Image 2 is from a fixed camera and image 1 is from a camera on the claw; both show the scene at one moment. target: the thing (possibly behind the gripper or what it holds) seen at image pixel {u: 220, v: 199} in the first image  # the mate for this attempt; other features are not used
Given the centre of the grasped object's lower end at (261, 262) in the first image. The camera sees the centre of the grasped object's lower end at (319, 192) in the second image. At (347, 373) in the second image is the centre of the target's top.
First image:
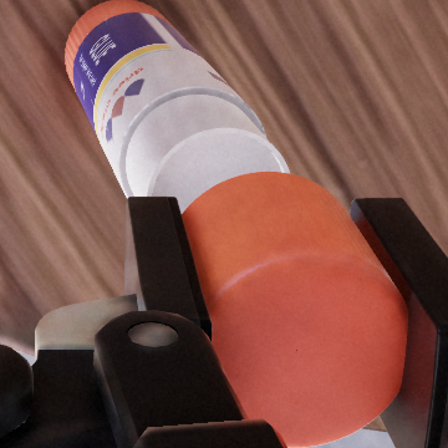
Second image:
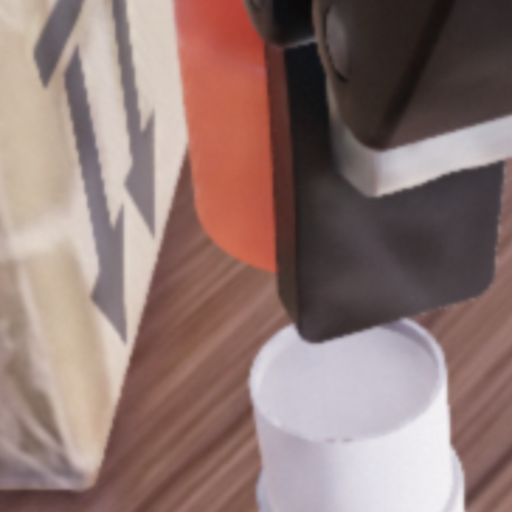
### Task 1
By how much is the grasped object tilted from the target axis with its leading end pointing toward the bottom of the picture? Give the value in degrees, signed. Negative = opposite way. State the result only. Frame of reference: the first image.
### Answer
-1

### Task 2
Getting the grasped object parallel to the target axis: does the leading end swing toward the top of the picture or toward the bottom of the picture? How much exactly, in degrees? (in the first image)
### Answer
1 deg down

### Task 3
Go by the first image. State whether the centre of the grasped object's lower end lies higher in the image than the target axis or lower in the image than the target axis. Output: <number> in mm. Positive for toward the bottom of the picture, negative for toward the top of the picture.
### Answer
-1

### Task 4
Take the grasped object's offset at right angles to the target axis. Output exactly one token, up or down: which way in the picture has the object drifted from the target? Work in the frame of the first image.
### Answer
up

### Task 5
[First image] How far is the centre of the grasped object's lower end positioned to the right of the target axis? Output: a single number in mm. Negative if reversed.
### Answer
-1

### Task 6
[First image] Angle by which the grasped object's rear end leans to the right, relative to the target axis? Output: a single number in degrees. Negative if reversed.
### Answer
-4

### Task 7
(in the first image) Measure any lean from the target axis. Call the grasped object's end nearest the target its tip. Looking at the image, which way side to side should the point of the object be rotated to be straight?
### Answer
Left
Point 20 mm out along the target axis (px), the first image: (253, 247)
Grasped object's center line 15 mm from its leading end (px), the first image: (284, 313)
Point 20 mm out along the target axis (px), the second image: (332, 241)
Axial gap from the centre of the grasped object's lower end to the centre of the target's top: 28 mm
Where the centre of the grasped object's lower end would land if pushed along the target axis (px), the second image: (341, 382)
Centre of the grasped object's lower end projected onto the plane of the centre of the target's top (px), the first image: (213, 192)
